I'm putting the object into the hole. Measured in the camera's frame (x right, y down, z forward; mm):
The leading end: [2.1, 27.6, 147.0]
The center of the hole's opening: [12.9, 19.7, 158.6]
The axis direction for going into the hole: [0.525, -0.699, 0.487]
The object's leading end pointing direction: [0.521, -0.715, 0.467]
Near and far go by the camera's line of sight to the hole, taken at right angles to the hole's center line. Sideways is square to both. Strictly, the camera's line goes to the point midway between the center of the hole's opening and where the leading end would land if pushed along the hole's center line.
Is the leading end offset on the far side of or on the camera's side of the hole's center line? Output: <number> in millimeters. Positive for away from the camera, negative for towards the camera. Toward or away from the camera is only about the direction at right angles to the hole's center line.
-4.4

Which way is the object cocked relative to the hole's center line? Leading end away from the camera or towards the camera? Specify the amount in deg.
Towards, 1 degree

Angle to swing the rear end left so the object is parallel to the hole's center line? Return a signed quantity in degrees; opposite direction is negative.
1

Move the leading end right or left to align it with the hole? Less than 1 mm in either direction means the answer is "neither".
Right
